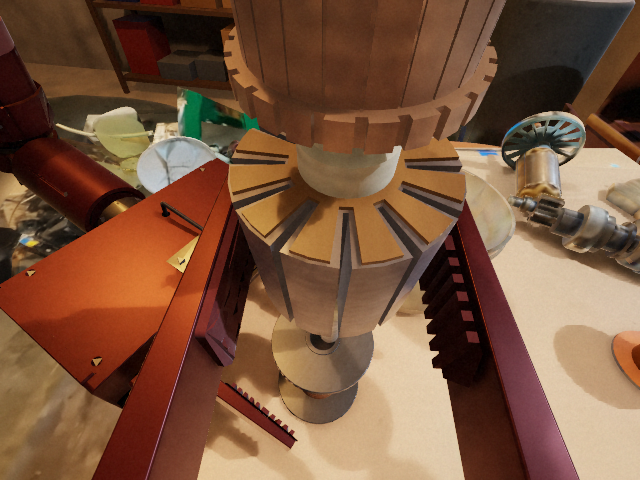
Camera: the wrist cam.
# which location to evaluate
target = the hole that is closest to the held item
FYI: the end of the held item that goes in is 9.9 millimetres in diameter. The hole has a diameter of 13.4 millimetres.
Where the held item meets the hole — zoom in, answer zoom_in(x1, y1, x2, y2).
zoom_in(280, 280, 380, 380)
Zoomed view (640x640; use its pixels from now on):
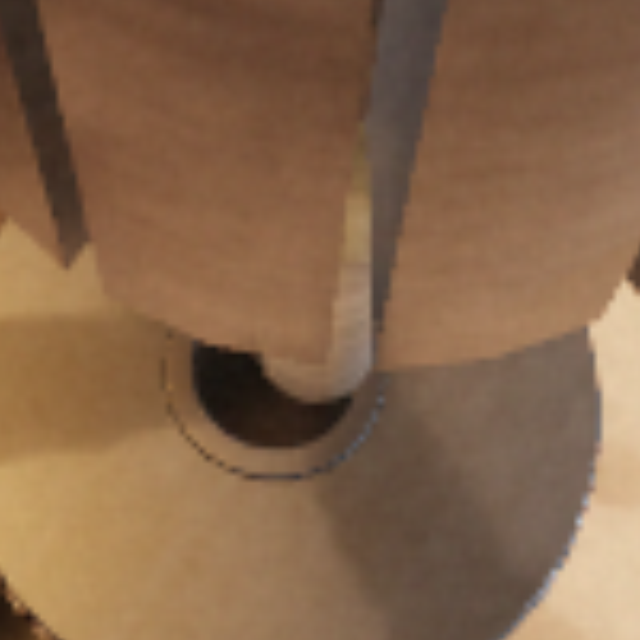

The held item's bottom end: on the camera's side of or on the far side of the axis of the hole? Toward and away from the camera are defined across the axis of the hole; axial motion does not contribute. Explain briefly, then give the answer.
Lower end at (315, 343), hole at (274, 367)
Gap along the axis ≈ 1.7 mm
Pushed straight in, it lands at (314, 352)
Its miss has a component of 20.1 px away from the camera
Scale that way ≈ 11.19 px/mm
Offset = 20.1 / 11.19 = 1.8 mm
Answer: Far side

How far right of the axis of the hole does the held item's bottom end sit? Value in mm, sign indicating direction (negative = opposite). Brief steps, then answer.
Lower end at (315, 343), hole at (274, 367)
Gap along the axis ≈ 1.7 mm
Pushed straight in, it lands at (314, 352)
Its miss has a component of 37.8 px right
Scale that way ≈ 11.84 px/mm
Offset = 37.8 / 11.84 = 3.2 mm
Answer: 3.2

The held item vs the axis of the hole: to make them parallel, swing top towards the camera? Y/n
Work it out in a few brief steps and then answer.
If it were straight, the held item would be seen about 26° from end-on
It's seen about 15° from end-on
Its top leans 26 - 15 = 11° towards the camera, so its lower end points away from the camera
Answer: No

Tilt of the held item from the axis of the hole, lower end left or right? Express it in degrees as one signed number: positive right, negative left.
1
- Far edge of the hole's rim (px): (284, 292)
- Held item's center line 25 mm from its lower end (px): (325, 249)
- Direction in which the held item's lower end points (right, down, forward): [0.00, 0.54, 0.84]
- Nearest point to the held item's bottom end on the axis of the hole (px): (275, 358)
